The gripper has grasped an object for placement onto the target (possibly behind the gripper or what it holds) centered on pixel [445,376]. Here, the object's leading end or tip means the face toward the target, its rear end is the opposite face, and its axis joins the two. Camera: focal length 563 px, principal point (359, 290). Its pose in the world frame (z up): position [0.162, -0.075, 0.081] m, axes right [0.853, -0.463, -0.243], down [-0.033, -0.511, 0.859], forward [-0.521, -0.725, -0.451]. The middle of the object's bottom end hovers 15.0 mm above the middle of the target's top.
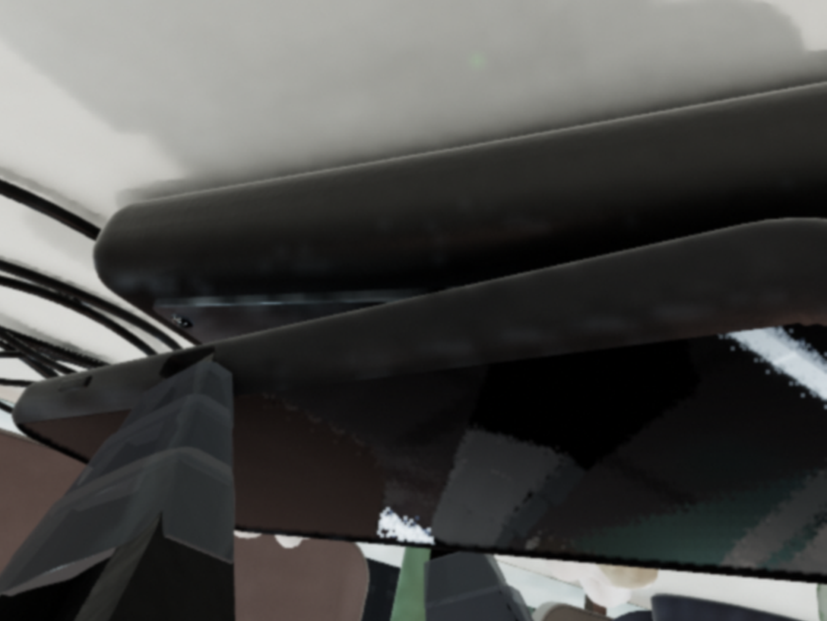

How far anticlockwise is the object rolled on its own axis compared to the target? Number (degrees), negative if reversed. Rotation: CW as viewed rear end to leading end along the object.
10

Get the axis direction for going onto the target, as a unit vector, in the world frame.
[0.00, 0.00, -1.00]

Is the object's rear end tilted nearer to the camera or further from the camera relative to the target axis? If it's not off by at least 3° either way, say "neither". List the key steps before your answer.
If it were straight, the object would be seen about 77° from end-on
It's seen about 69° from end-on
Its rear end leans 77 - 69 = 8° nearer to the camera, so its leading end points further from the camera
=> nearer

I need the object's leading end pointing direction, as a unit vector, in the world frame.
[-0.07, -0.11, -0.99]

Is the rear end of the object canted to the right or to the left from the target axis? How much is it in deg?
right, 1°

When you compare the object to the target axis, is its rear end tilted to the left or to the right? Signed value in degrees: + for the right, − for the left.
1

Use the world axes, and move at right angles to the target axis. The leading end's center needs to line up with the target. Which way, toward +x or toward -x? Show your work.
Move to the right ≈ 13.0 mm, along [0.89, -0.46, 0.00]
Move further from the camera ≈ -2.7 mm, along [-0.46, -0.89, 0.00]
x: 13.0 × 0.89 + -2.7 × -0.46 = 12.8 mm
=> +x

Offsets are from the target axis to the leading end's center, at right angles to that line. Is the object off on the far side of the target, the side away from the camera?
Yes

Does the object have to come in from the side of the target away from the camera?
Yes

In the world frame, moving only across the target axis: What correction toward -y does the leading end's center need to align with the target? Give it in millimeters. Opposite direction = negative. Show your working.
Move to the right ≈ 13.0 mm, along [0.89, -0.46, 0.00]
Move further from the camera ≈ -2.7 mm, along [-0.46, -0.89, 0.00]
y: 13.0 × -0.46 + -2.7 × -0.89 = -3.6 mm
=> 3.6
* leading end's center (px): (368, 433)
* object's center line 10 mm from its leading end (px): (357, 481)
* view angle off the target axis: 70°
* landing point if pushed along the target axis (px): (384, 366)
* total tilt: 8°
